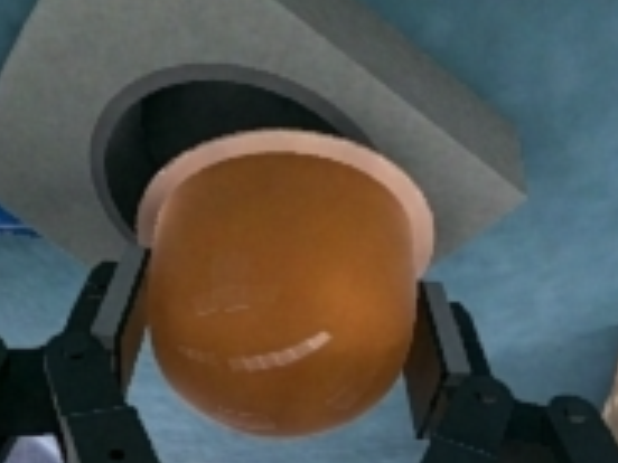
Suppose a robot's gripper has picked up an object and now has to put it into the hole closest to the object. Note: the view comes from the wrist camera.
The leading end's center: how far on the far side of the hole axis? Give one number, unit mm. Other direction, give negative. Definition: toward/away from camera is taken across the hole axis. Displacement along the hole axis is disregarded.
-7.9

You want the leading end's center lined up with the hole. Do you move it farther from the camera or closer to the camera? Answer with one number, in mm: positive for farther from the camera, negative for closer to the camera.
7.9

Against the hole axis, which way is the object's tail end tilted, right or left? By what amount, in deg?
Right, 9°

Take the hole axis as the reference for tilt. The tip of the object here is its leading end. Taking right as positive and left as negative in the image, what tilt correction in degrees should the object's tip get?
9°

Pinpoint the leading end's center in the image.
(284, 245)

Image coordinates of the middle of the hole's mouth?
(235, 201)

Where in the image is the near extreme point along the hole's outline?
(266, 89)

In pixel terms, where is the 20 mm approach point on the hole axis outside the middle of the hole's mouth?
(217, 247)

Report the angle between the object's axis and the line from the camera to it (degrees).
48°

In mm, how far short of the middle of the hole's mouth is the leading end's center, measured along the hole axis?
18.6 mm

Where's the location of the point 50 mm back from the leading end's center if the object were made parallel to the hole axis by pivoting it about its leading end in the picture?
(242, 400)

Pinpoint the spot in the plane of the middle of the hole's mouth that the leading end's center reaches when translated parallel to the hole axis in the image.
(296, 200)
